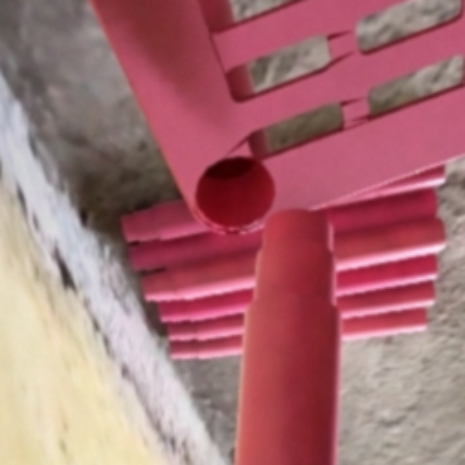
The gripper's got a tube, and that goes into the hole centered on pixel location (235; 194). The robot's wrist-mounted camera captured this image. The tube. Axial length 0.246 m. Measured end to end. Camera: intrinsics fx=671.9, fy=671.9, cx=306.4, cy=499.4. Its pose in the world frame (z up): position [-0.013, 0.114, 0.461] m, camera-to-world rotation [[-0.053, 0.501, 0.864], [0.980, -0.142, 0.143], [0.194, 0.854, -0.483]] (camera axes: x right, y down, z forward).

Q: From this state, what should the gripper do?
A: Swing the tube's tail end 16° right and 16° toward the camera, pivoting on its leading end. Move the tube 14 mm left and 5 mm toward the camera. Then push it straight in.
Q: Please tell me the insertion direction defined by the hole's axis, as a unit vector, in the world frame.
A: [0.00, 0.00, -1.00]
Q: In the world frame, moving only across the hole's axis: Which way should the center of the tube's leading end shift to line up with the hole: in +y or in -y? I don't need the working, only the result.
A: -y
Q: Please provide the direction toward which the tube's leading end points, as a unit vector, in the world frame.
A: [-0.32, 0.21, -0.92]
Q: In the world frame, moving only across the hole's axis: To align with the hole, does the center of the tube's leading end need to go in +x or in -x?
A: -x
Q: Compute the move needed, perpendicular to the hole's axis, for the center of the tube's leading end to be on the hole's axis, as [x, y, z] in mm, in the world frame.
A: [-1.5, -14.4, 0.0]
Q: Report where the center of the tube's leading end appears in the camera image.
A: (298, 229)
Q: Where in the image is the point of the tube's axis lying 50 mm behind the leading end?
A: (288, 412)
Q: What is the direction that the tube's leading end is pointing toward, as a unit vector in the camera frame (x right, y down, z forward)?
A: [0.05, -0.98, 0.20]
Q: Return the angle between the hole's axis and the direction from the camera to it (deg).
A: 36°
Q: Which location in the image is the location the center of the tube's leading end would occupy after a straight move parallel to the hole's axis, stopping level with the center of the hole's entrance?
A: (288, 195)
